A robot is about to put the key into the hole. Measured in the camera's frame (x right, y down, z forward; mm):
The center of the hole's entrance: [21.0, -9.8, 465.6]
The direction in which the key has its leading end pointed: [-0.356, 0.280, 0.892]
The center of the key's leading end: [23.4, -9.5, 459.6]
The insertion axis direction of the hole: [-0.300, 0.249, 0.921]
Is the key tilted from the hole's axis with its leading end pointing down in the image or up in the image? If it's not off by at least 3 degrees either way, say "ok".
ok
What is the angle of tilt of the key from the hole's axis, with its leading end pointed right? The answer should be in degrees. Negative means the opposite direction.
-3.4
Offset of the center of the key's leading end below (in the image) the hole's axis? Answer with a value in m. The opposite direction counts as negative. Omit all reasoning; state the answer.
0.002
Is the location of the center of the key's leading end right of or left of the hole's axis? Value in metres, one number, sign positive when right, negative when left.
0.001
